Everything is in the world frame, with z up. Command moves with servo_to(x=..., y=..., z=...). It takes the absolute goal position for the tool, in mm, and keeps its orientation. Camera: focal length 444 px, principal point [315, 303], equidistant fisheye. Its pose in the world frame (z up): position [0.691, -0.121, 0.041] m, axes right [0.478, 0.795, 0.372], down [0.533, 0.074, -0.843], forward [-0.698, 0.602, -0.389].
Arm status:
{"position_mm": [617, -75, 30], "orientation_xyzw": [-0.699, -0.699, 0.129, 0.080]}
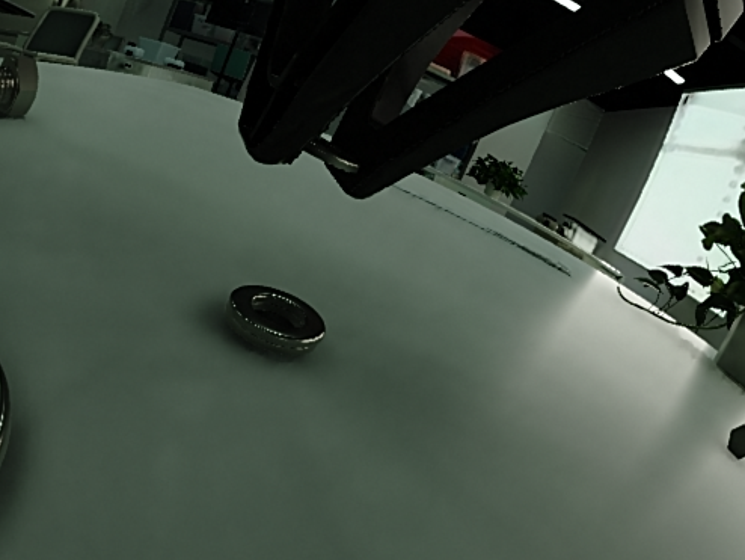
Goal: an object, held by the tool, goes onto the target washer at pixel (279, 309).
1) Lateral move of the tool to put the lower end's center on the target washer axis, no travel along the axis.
servo_to(x=628, y=-76, z=30)

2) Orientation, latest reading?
[-0.699, -0.699, 0.129, 0.080]

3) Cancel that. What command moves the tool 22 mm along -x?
servo_to(x=595, y=-75, z=30)
